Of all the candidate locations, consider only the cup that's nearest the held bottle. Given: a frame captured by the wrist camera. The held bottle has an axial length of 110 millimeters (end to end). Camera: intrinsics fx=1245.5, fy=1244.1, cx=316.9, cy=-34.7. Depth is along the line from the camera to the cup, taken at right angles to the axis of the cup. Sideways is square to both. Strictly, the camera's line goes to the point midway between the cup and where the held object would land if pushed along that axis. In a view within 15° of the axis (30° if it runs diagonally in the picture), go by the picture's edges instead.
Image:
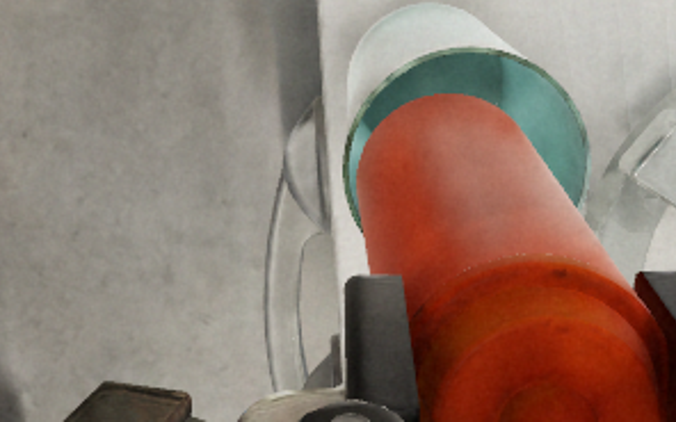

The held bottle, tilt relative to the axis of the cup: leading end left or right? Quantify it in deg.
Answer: 0°
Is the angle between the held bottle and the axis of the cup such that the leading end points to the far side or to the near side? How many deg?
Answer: far side, 1°
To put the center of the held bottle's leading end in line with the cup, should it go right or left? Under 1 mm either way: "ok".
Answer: right
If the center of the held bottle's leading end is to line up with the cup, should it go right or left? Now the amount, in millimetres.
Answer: right, 5 mm
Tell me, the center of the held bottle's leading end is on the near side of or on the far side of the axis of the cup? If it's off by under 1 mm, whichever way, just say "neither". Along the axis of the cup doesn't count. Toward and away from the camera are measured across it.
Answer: neither
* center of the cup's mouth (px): (467, 168)
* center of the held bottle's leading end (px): (446, 179)
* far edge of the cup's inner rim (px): (510, 272)
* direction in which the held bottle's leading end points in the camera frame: [-0.03, -0.15, 0.99]
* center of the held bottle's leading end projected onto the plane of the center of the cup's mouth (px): (445, 177)
